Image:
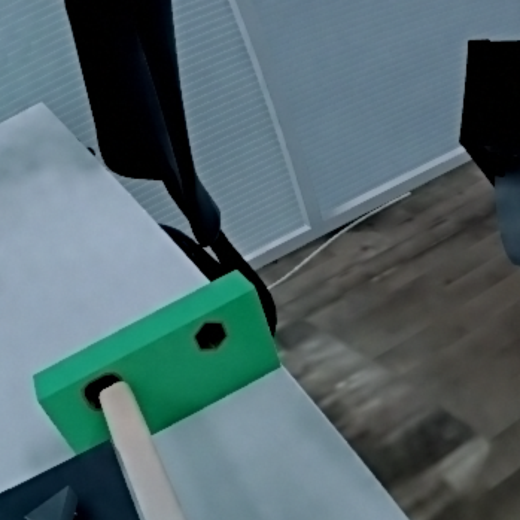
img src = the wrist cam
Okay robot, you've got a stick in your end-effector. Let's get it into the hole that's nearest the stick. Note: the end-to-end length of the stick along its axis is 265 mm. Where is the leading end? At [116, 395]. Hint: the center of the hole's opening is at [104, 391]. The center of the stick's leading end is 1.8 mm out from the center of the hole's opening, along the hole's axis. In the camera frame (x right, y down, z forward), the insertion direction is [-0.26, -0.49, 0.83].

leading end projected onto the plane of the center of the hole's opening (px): [115, 393]
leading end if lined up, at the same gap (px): [105, 394]

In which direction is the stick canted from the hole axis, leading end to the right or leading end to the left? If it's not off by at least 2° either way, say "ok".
ok

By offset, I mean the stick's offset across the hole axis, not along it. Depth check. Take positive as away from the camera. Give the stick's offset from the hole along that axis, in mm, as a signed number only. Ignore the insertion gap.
+2.7

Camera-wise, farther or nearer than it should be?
Farther

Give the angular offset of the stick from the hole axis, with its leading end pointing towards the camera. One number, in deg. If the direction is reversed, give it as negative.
1

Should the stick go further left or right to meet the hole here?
left

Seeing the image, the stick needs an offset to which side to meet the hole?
The left
